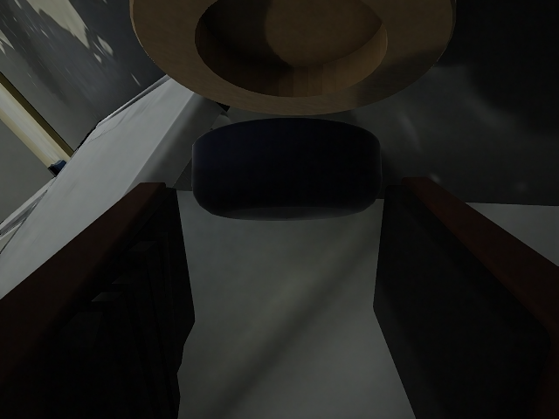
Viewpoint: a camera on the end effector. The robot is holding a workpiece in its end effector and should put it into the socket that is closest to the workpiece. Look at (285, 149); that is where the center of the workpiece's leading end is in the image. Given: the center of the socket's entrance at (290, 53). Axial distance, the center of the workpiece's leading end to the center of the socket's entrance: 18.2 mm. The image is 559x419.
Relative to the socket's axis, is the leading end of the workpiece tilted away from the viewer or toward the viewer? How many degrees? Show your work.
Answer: If it were straight, the workpiece would be seen about 71° from end-on
It's seen about 74° from end-on
Its back end leans 74 - 71 = 3° away from the viewer, so its leading end points toward the viewer
Answer: toward, 3 deg
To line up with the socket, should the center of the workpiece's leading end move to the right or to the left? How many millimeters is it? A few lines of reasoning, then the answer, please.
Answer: Leading end at (285, 149), socket at (290, 53)
Gap along the axis ≈ 18.2 mm
Pushed straight in, it lands at (289, 59)
Its miss has a component of 0.7 px to the left
Scale that way ≈ 5.22 px/mm
Offset = 0.7 / 5.22 = 0.1 mm
Answer: right, 0.1 mm
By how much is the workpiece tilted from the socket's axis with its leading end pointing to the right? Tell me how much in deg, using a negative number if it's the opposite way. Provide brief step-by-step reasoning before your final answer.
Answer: Leading end at (285, 149)
10 mm back along its center line: (286, 202)
If it were straight, that would be at (283, 201)
The difference has a component of 3.2 px to the right
At about 5.5 px/mm, that's 3.2 / 5.5 = 0.6 mm
Its back end leans asin(0.6 / 10) = 3° that way, so its leading end points to the left
Answer: -3
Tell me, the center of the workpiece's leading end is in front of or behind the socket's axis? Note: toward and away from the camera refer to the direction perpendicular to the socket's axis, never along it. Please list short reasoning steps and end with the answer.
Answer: Leading end at (285, 149), socket at (290, 53)
Gap along the axis ≈ 18.2 mm
Pushed straight in, it lands at (289, 59)
Its miss has a component of 5.6 px away from the viewer
Scale that way ≈ 3.0 px/mm
Offset = 5.6 / 3.0 = 1.9 mm
Answer: behind
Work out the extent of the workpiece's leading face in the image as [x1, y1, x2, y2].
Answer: [192, 115, 379, 169]
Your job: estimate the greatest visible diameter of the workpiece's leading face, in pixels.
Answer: 187 px
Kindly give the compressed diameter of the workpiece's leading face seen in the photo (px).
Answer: 54 px
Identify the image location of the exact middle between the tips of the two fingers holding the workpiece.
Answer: (284, 252)
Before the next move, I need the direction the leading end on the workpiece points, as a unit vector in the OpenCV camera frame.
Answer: [-0.02, -0.99, 0.12]
